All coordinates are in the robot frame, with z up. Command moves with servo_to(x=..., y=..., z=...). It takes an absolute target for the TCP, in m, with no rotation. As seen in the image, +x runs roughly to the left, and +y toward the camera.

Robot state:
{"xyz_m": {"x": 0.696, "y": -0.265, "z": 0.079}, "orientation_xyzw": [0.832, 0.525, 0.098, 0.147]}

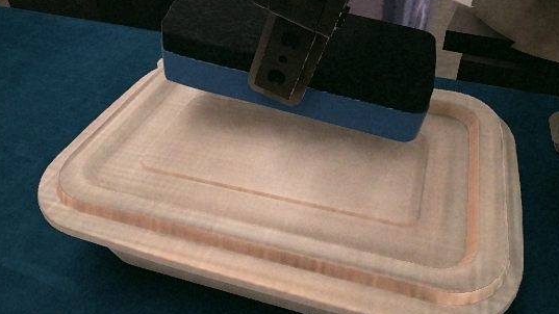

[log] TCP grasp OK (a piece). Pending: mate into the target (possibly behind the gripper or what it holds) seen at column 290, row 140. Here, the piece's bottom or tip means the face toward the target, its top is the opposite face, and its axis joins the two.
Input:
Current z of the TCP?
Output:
0.079 m

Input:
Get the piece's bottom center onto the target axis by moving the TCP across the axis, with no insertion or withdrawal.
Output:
servo_to(x=0.702, y=-0.238, z=0.079)
